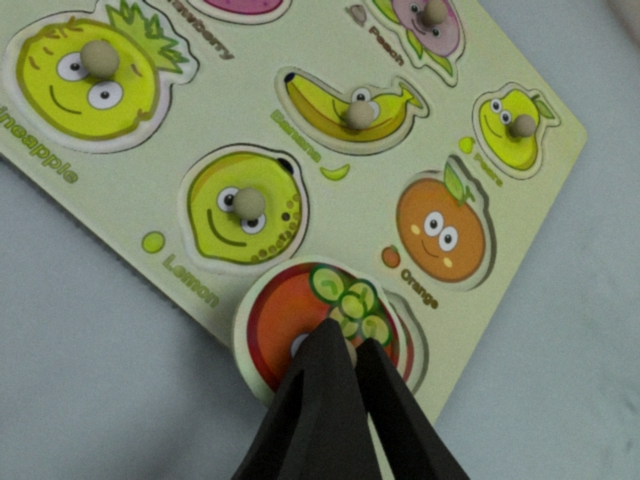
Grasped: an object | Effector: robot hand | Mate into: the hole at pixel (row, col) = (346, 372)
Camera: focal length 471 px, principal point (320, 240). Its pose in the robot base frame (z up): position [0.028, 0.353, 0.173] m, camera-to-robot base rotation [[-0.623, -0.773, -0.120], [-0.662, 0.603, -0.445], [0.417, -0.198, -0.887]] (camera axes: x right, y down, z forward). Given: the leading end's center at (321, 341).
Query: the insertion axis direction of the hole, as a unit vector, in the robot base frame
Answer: [0.00, 0.00, -1.00]
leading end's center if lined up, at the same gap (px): (435, 346)
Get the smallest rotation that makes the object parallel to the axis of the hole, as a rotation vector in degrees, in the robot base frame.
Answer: [7, 3, 0]
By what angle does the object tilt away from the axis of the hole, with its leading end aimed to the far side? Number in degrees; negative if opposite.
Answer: 3
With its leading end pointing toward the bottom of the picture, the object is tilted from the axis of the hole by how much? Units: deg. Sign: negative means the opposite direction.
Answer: -7
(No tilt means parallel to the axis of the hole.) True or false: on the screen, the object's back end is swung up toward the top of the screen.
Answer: False
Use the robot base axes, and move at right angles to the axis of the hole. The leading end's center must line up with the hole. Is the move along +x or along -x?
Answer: -x
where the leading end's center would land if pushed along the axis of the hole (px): (275, 342)
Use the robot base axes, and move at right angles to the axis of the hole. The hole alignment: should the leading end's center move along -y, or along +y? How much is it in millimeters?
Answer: 28.6 mm -y
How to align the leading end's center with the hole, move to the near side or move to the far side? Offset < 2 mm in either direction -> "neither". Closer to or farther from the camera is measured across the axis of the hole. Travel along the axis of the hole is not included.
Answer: far side
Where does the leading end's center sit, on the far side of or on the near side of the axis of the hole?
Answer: near side
